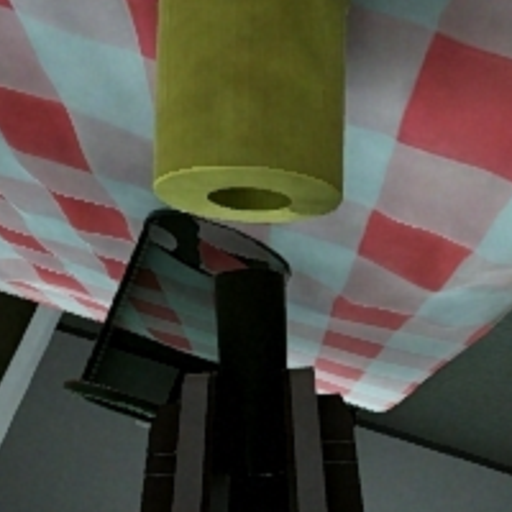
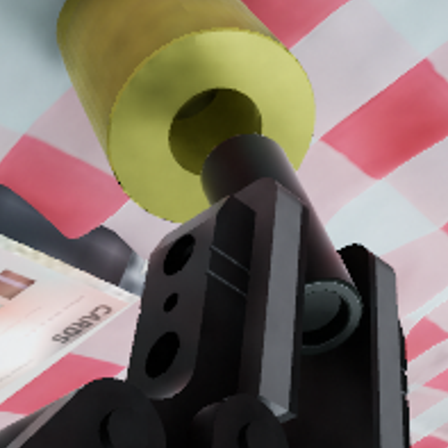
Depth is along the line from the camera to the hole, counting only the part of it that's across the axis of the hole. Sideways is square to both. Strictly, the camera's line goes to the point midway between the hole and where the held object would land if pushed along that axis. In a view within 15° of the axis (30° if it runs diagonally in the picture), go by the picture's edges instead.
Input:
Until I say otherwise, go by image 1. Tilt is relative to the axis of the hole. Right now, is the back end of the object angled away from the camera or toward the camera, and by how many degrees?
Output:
Toward the camera, 4 degrees

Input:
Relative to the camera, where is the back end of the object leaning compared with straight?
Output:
Toward the camera

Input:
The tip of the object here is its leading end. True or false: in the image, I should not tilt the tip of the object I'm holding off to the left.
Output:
True
